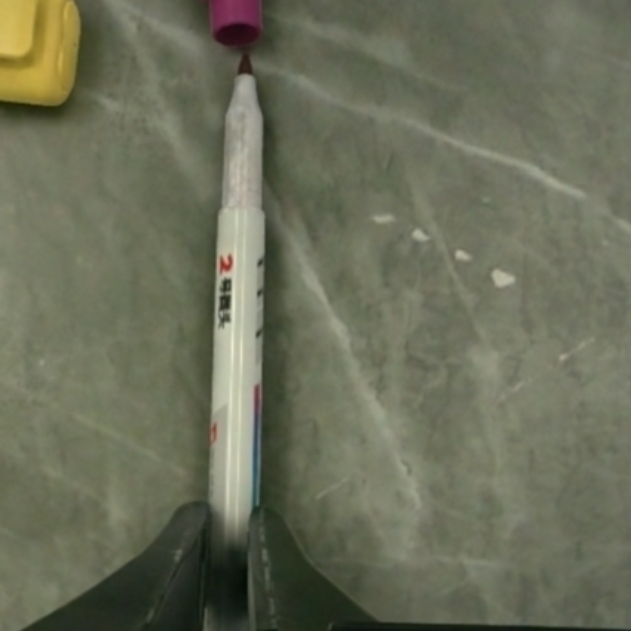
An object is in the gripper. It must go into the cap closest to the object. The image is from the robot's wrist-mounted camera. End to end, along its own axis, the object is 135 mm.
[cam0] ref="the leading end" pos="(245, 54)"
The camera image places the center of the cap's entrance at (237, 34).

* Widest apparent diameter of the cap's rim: 43 px
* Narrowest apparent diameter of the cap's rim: 22 px
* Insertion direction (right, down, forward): [-0.07, -0.99, -0.08]
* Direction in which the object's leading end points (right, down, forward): [0.03, -1.00, 0.03]
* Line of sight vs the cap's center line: 64°
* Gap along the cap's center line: 3.4 mm
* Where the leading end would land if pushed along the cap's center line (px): (244, 38)

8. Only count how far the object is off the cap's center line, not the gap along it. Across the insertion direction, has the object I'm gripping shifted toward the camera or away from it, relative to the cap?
It has shifted away from the camera.

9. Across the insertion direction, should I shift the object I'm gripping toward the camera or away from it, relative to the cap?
I should shift it toward the camera.

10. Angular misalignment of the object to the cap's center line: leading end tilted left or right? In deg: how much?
Right, 5°

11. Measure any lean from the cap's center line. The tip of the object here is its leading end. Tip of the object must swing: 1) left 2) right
1

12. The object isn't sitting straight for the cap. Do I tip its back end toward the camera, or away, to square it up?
Away

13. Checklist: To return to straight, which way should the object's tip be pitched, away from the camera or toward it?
The tip should be pitched 7° toward the camera.
